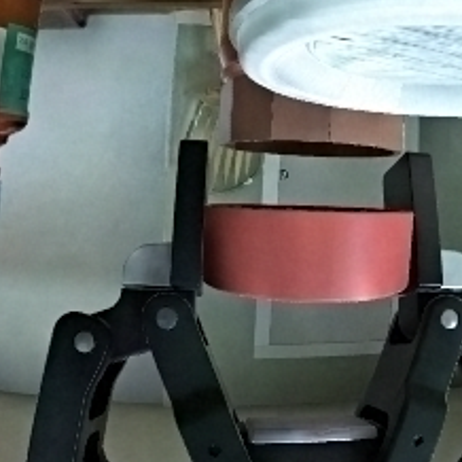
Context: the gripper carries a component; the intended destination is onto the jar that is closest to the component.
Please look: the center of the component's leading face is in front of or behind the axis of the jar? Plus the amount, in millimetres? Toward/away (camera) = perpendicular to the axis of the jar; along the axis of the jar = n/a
Unclear from this view: somewhere between 13.0 mm in front and 15.0 mm behind. I'd look again from closer, or from another side.
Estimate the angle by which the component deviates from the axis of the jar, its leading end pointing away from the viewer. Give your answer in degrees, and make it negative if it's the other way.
1
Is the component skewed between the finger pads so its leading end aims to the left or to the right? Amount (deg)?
left, 1°
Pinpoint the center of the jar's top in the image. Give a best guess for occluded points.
(310, 150)
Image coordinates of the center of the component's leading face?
(305, 207)
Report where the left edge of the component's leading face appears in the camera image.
(200, 204)
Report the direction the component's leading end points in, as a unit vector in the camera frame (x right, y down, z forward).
[0.03, -1.00, -0.05]
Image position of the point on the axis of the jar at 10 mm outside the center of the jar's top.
(309, 186)
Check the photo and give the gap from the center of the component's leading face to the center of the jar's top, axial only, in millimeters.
15.5 mm
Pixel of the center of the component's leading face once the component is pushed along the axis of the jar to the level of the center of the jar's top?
(308, 148)
